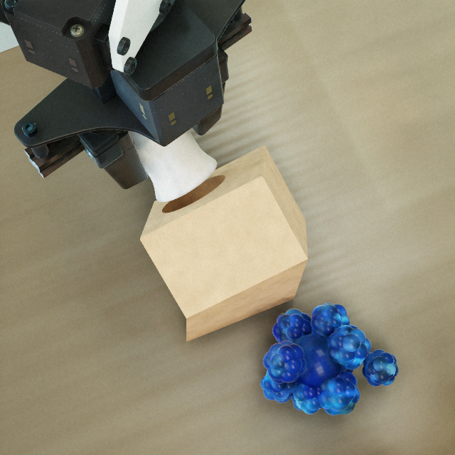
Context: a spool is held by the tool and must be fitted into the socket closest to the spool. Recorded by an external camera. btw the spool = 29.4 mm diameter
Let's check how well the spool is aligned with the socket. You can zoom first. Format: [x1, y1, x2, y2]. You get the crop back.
[130, 90, 260, 220]
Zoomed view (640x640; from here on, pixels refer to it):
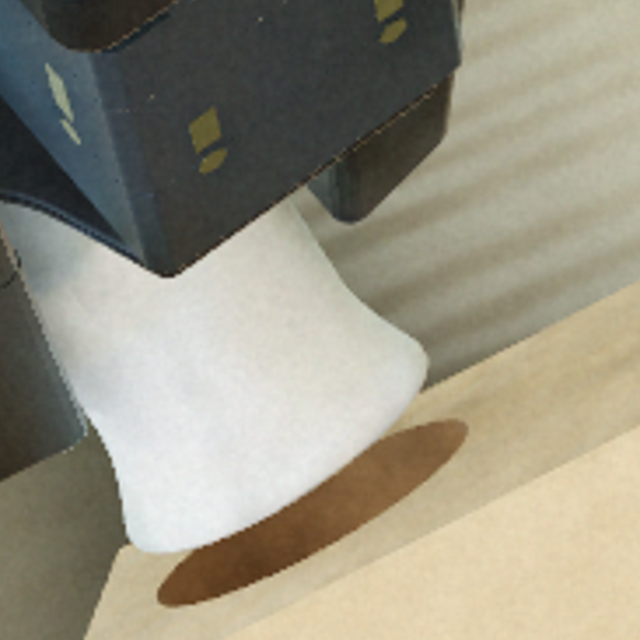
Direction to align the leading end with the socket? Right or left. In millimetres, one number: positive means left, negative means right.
0.3
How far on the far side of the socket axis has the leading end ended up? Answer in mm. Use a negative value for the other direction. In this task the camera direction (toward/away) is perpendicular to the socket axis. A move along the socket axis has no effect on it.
2.0
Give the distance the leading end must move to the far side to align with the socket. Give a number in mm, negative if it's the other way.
-2.0
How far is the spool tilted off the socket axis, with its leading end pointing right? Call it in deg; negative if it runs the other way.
3
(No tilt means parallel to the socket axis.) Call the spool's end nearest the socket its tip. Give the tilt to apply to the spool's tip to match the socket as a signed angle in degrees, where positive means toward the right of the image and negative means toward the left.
-3°
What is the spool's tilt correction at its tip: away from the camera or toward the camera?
The tip needs 5° toward the camera.
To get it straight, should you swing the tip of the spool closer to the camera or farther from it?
closer
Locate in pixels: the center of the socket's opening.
(312, 512)
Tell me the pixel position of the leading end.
(281, 451)
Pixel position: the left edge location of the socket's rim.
(157, 600)
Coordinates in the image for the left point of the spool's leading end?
(135, 546)
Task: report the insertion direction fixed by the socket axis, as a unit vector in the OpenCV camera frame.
[0.48, 0.85, 0.24]
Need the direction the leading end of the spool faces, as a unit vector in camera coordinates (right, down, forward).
[0.51, 0.79, 0.33]
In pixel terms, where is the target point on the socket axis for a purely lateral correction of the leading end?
(281, 457)
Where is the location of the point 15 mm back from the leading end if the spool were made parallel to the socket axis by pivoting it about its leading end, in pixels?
(195, 298)
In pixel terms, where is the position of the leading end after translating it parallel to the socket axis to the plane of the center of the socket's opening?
(312, 506)
